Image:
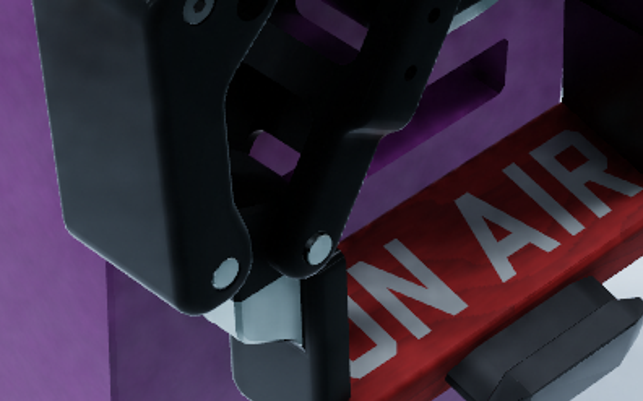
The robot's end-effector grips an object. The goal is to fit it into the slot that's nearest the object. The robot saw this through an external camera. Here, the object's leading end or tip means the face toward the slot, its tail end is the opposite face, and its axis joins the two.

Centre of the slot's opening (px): (352, 160)
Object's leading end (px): (402, 216)
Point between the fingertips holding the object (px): (459, 333)
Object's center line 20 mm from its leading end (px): (485, 295)
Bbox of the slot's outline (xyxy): [186, 35, 508, 291]
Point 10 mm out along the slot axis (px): (394, 189)
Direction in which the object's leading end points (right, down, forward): [-0.68, -0.65, 0.33]
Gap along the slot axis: 17.0 mm
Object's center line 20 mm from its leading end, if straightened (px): (488, 279)
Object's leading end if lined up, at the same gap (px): (423, 211)
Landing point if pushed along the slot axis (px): (330, 165)
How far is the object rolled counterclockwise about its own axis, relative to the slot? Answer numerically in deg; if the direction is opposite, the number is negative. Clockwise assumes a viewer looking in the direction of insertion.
0
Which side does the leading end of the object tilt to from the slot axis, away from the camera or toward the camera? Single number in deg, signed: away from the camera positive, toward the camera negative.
-8
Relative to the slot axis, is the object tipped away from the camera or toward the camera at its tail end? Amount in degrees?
8° away
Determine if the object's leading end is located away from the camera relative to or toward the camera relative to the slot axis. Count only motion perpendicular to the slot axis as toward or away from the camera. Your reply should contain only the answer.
Toward
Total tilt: 11°
